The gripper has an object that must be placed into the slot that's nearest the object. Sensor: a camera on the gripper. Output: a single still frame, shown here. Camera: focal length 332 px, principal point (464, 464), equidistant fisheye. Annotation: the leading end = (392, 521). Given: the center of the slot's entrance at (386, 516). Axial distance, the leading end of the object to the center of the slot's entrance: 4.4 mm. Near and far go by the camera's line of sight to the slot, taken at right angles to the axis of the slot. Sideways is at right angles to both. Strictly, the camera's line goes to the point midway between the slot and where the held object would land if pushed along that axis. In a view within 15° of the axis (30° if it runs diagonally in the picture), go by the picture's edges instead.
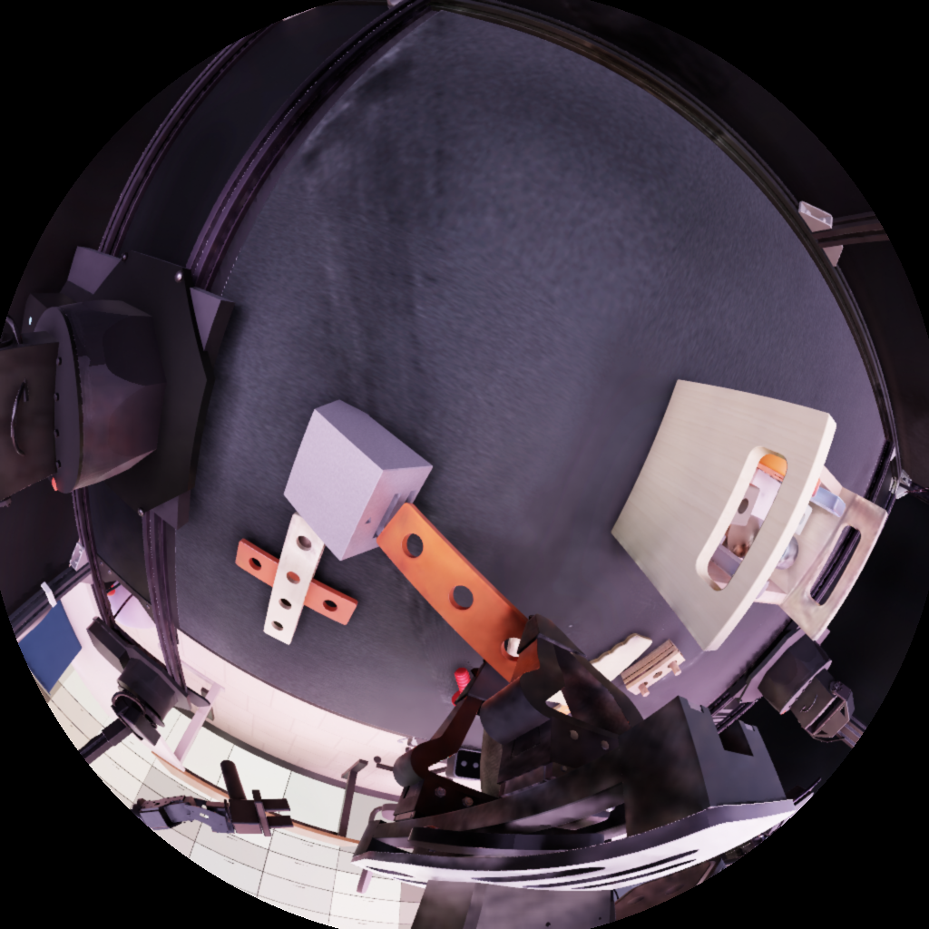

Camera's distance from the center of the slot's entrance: 18.1 cm
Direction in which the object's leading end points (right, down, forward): [-0.69, -0.63, 0.36]
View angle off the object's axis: 67°
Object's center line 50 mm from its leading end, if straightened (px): (463, 583)
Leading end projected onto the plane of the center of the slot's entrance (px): (386, 516)
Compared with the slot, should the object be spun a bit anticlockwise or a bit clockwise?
anticlockwise
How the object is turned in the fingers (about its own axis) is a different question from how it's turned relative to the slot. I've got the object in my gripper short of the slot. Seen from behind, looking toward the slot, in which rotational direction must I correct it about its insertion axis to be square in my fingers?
Counter-clockwise
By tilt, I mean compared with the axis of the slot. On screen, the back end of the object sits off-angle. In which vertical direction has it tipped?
Down
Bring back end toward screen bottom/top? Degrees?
Toward screen top, 6°
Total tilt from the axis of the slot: 6°
